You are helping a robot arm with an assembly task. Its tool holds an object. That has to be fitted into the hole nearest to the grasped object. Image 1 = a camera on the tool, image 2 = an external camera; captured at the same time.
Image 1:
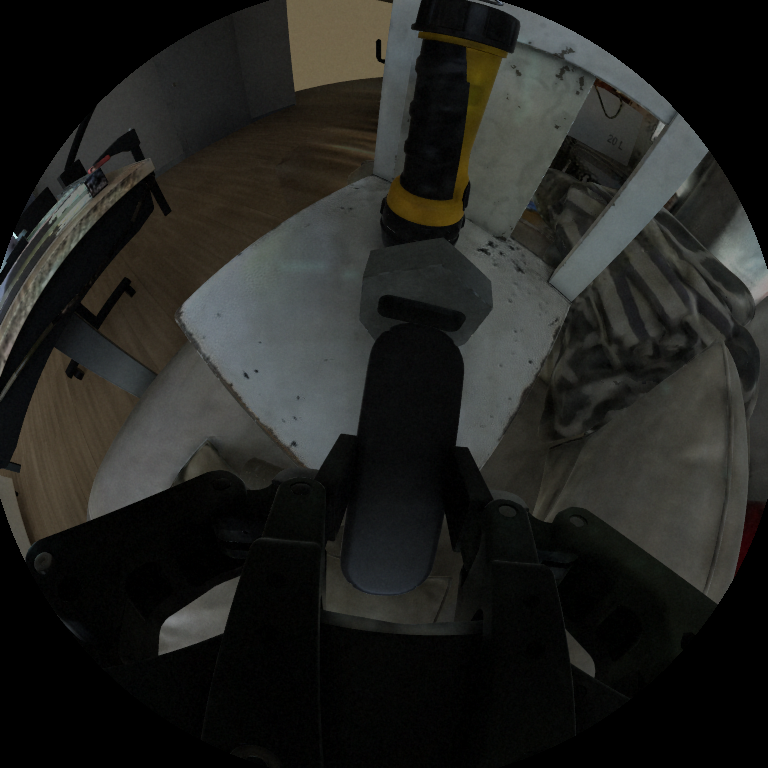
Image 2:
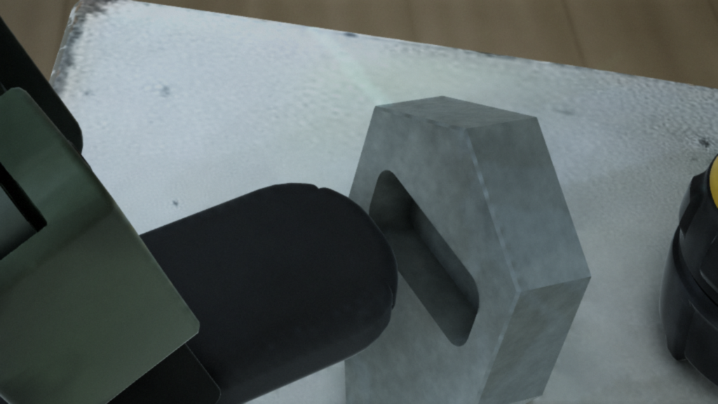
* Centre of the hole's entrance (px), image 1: (421, 314)
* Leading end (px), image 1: (421, 327)
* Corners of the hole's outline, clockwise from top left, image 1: (380, 292), (469, 314), (456, 333), (376, 315)
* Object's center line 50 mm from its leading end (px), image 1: (404, 450)
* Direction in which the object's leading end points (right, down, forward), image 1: [0.15, -0.98, 0.15]
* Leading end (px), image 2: (378, 240)
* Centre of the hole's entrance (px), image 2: (421, 256)
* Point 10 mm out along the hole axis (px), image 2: (378, 265)
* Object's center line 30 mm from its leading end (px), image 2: (240, 296)
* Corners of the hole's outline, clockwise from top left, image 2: (383, 160), (484, 292), (461, 357), (364, 223)
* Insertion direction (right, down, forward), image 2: [0.86, -0.15, 0.49]
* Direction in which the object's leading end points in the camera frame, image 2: [0.86, -0.34, 0.37]
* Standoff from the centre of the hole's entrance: 11 mm
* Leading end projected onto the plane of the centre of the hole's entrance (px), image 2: (428, 230)
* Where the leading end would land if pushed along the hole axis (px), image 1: (423, 305)
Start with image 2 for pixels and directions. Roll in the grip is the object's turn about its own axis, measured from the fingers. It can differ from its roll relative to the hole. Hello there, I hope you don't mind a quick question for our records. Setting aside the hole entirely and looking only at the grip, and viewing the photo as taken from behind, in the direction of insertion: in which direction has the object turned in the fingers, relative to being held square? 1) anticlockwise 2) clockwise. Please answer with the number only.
2
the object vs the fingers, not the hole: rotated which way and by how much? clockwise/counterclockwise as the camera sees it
clockwise, 10.2°
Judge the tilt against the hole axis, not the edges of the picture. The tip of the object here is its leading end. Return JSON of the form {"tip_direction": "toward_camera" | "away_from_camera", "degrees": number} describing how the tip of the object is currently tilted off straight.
{"tip_direction": "toward_camera", "degrees": 7.6}
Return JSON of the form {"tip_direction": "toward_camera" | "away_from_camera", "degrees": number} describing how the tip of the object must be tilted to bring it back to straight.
{"tip_direction": "away_from_camera", "degrees": 7.6}
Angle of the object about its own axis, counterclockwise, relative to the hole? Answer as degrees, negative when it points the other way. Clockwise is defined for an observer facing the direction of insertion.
-3.3
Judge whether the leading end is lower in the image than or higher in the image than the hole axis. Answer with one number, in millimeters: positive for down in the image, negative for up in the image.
-5
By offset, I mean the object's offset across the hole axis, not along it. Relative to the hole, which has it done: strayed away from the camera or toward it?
toward
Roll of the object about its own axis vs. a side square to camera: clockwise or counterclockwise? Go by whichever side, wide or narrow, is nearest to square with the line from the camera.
Counterclockwise
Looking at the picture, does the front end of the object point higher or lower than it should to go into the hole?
higher
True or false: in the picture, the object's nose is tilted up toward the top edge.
True
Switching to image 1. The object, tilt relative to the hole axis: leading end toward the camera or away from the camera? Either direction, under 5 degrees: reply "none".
Toward
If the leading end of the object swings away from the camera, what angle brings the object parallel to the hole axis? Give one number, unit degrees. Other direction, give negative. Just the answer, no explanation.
12.7
